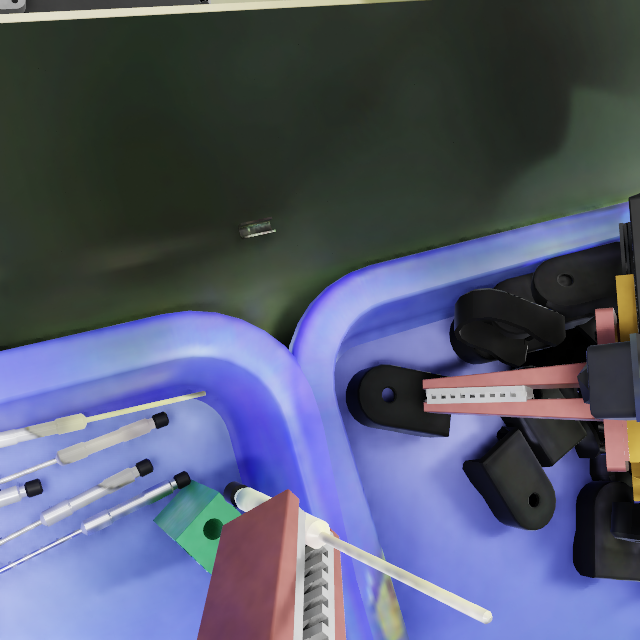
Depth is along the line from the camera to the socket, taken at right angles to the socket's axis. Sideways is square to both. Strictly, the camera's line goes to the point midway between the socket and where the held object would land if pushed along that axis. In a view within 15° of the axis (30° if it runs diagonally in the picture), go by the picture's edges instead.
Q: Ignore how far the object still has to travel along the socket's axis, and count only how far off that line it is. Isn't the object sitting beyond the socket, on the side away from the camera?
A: No
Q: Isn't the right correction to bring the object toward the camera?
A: No
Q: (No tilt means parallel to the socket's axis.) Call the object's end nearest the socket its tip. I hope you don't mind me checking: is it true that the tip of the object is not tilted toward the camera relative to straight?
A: No
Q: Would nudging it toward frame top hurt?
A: Yes
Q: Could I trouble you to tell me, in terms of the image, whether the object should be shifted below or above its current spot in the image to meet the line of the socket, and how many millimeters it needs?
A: Below, 11.7 mm
